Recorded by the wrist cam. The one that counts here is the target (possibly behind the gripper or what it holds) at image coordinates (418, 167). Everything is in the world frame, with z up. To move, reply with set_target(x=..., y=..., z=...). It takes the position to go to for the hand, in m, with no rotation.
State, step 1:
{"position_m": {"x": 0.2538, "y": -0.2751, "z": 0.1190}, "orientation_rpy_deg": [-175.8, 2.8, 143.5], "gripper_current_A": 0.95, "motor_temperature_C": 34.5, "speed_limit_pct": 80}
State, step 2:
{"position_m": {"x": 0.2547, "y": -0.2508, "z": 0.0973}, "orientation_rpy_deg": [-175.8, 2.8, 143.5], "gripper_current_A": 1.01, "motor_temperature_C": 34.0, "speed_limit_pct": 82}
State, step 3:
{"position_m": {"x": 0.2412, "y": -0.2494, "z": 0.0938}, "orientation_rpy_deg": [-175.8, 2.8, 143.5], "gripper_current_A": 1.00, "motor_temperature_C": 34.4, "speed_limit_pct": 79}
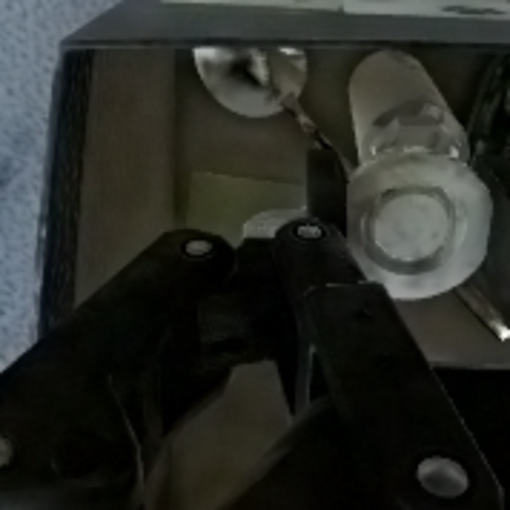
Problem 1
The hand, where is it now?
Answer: {"x": 0.2412, "y": -0.2494, "z": 0.0938}

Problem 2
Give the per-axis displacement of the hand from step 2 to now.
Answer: {"x": -0.0135, "y": 0.0014, "z": -0.0035}
